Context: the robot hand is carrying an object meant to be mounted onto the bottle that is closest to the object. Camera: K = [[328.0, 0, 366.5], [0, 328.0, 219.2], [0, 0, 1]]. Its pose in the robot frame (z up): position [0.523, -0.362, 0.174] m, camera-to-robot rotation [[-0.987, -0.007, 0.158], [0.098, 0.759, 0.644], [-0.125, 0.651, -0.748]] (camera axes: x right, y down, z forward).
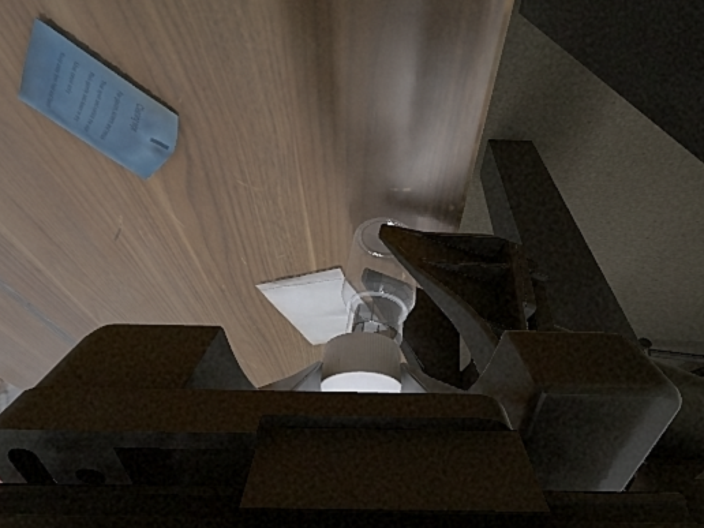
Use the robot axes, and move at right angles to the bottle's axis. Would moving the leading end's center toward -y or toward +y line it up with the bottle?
+y

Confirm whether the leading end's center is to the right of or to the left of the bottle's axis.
Left

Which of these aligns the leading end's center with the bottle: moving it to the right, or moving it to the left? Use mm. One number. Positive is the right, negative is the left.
5

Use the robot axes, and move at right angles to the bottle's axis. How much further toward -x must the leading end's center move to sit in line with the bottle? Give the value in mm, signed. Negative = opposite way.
2

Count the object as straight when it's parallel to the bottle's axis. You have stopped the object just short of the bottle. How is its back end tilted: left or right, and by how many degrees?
Right, 7°

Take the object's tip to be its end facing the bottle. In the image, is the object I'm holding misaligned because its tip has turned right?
No

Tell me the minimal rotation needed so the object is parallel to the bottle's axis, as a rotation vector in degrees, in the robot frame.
[1, 7, 0]

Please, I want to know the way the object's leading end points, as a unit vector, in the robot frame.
[0.12, -0.02, -0.99]

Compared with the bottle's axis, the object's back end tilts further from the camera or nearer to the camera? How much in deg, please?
0 degrees

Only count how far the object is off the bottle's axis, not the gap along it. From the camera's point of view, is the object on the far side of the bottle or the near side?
The near side

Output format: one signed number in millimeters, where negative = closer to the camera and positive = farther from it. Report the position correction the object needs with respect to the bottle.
17
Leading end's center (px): (361, 351)
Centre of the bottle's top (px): (373, 332)
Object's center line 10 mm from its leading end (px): (361, 372)
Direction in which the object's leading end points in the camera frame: [0.01, -0.66, 0.75]
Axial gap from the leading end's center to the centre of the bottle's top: 20 mm
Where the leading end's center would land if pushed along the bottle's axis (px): (366, 314)
